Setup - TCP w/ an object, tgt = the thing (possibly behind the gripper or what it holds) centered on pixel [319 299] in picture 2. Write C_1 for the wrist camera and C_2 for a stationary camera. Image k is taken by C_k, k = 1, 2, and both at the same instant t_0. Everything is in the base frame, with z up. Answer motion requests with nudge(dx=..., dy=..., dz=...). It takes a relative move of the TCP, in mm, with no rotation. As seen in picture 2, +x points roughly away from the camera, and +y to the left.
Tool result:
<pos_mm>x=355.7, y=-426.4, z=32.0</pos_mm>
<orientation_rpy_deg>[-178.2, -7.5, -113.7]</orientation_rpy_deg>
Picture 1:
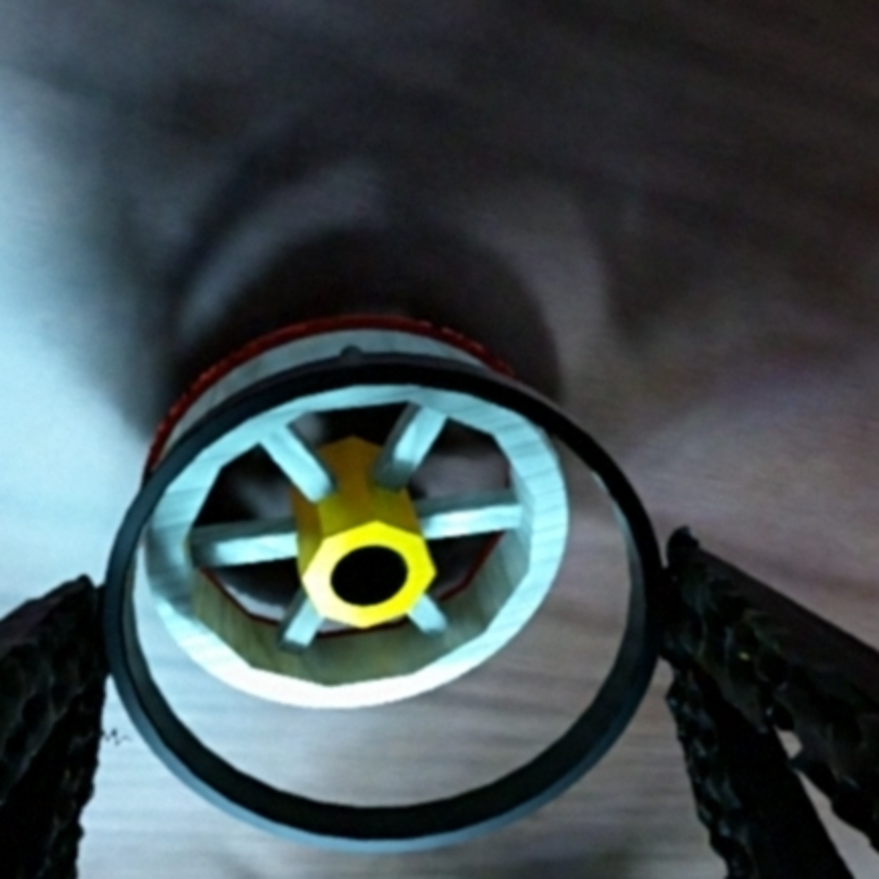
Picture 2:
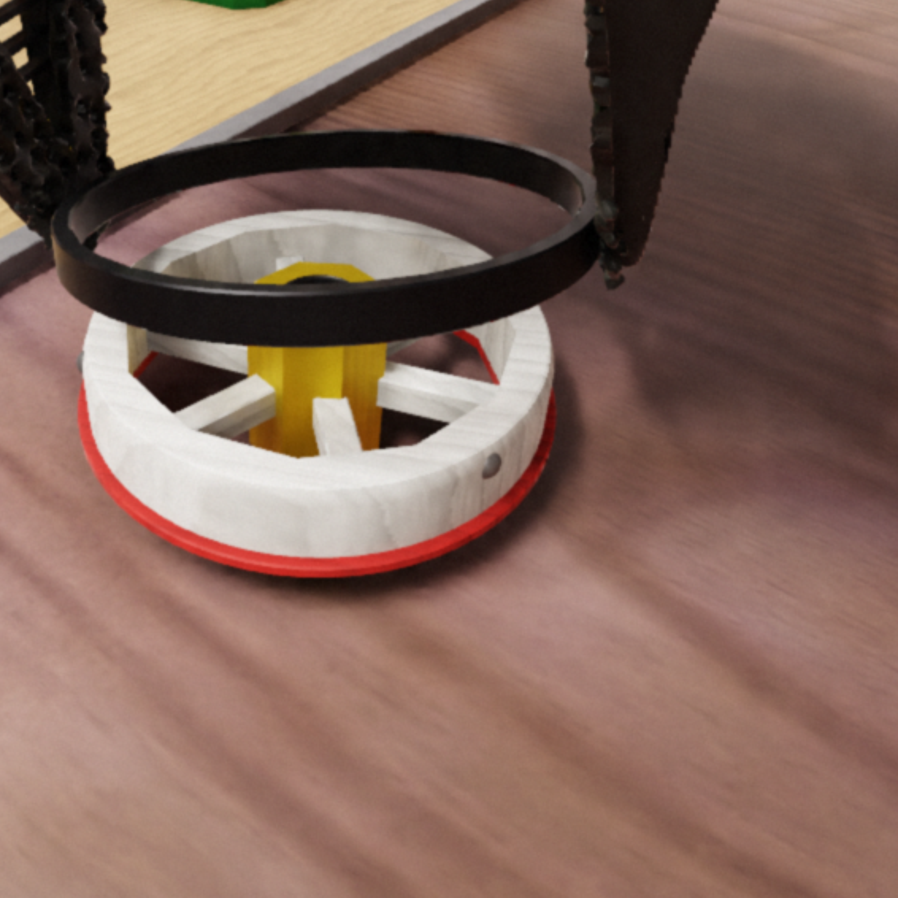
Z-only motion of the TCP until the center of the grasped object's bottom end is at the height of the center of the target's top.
nudge(dx=0.0, dy=0.0, dz=-9.2)
